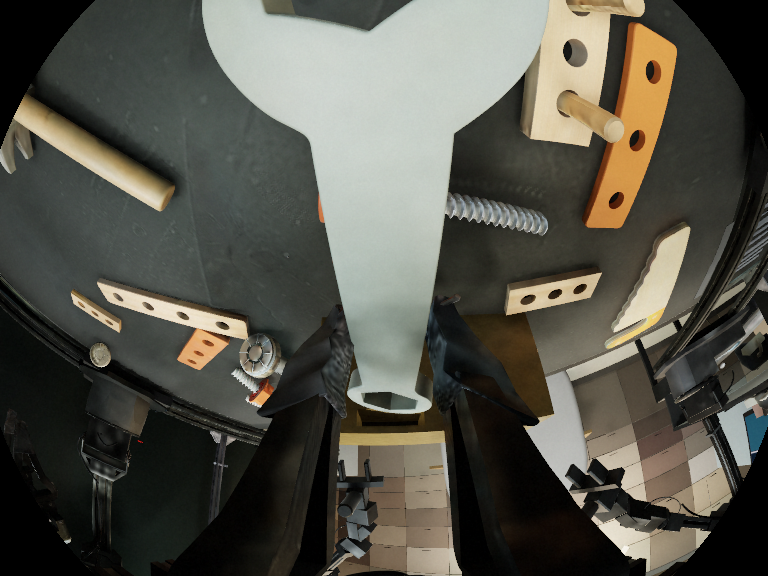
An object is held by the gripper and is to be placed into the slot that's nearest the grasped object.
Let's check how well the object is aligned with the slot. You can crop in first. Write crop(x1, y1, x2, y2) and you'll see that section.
crop(240, 150, 580, 490)
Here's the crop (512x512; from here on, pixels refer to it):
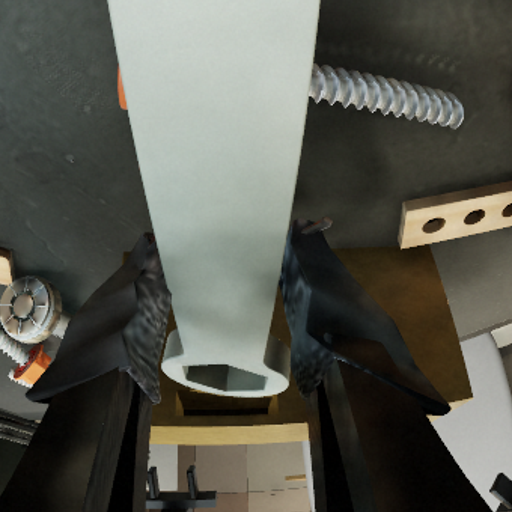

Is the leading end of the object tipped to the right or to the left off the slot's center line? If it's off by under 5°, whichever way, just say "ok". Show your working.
Leading end at (227, 382)
50 mm back along its center line: (225, 319)
If it were straight, that would be at (229, 320)
The difference has a component of 4.9 px to the left
At about 4.35 px/mm, that's 4.9 / 4.35 = 1.1 mm
Its rear end leans asin(1.1 / 50) = 1° that way, so its leading end points to the right
Answer: ok

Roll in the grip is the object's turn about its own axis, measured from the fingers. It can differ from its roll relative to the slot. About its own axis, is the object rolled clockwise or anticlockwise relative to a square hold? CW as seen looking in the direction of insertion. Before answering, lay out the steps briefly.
Across its leading end, its midline runs from (205, 379) to (249, 384)
Square in the fingers, that would run from (205, 382) to (249, 381)
So it's rolled about 8° clockwise
Answer: clockwise

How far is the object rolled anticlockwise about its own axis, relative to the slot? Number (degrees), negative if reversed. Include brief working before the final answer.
Across its leading end, its midline runs from (205, 379) to (249, 384)
Matched to the slot, that would run from (205, 382) to (249, 381)
So it's rolled about 10° clockwise
Answer: -10

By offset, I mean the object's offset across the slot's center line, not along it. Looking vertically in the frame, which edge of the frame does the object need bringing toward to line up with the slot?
The bottom edge

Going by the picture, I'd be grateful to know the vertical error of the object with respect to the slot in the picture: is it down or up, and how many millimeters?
Up, 2.4 mm

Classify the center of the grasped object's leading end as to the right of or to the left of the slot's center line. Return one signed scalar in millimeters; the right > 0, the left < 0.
+0.1

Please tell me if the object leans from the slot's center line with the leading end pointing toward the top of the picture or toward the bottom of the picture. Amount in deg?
0°
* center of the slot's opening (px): (226, 402)
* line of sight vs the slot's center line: 14°
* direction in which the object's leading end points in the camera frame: [0.03, 0.65, 0.76]
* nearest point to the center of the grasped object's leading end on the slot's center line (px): (227, 388)
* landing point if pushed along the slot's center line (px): (226, 396)
